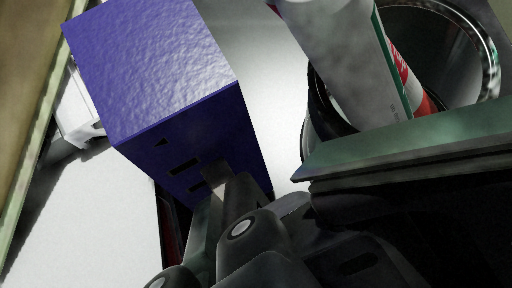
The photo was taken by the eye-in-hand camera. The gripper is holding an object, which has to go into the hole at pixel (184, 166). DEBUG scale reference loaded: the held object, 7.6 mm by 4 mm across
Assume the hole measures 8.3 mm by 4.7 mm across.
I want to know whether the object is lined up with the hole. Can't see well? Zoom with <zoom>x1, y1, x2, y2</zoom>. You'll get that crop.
<zoom>150, 90, 260, 200</zoom>
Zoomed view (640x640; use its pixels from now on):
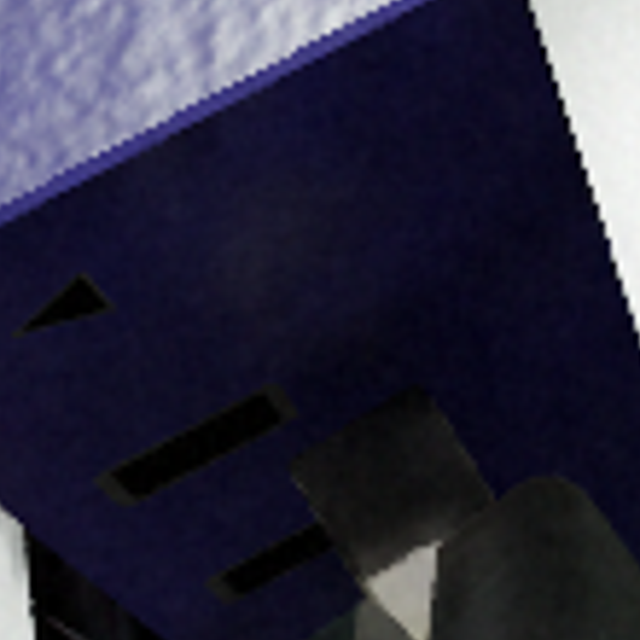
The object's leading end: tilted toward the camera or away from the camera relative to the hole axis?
Toward
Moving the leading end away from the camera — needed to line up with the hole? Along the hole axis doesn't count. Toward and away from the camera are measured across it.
Yes
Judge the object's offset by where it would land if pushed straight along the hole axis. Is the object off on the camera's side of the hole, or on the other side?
the camera's side
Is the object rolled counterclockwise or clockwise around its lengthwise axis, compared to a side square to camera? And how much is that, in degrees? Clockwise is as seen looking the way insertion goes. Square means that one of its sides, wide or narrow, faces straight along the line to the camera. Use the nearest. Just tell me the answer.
4 degrees counterclockwise
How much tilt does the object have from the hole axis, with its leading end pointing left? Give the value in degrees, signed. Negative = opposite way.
5
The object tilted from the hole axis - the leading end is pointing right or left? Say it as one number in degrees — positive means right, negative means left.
-5
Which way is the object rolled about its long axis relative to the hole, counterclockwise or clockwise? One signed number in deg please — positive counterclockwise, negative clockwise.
2
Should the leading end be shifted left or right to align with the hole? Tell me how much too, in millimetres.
7.2 mm left
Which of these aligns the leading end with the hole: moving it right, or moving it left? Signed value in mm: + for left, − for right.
7.2
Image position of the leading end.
[356, 426]
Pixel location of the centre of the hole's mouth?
[198, 446]
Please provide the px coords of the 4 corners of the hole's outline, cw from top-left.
[108, 473], [262, 391], [285, 420], [136, 500]
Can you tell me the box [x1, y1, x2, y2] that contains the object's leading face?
[281, 376, 428, 473]
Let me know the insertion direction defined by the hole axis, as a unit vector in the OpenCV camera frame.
[-0.46, -0.82, 0.35]
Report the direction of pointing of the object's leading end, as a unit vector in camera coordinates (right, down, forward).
[-0.53, -0.82, 0.20]
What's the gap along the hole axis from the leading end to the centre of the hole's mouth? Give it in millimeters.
3.2 mm
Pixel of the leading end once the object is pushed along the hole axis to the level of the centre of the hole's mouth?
[327, 370]
